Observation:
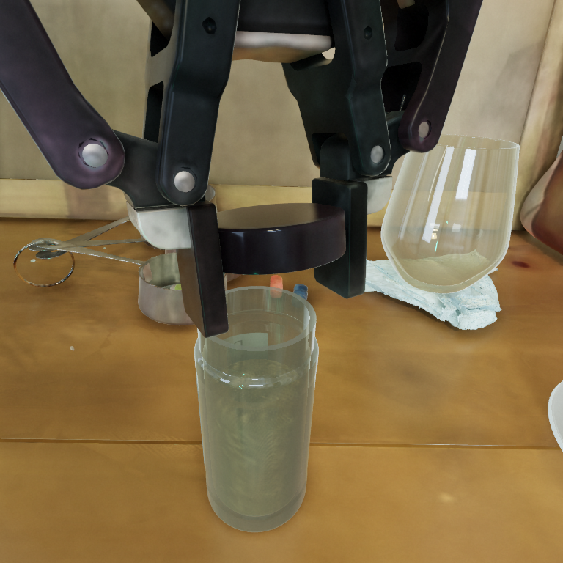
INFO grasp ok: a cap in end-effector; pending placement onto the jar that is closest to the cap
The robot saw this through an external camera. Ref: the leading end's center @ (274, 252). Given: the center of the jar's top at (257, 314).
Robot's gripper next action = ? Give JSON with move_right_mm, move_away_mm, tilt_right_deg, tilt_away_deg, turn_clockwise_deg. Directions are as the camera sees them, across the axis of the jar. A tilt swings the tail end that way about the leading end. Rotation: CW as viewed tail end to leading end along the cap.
{"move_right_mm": -5.2, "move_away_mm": -4.1, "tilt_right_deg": 6, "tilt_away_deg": -9, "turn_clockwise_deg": 0}
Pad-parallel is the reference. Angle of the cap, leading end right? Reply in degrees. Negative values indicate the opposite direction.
0
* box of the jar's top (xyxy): [196, 285, 316, 351]
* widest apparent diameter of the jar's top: 120 px
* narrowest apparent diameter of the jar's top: 65 px
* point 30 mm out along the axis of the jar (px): (256, 226)
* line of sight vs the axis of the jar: 57°
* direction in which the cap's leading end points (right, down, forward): [0.07, 0.94, 0.33]
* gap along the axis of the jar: 20.0 mm
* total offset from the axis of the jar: 6.6 mm
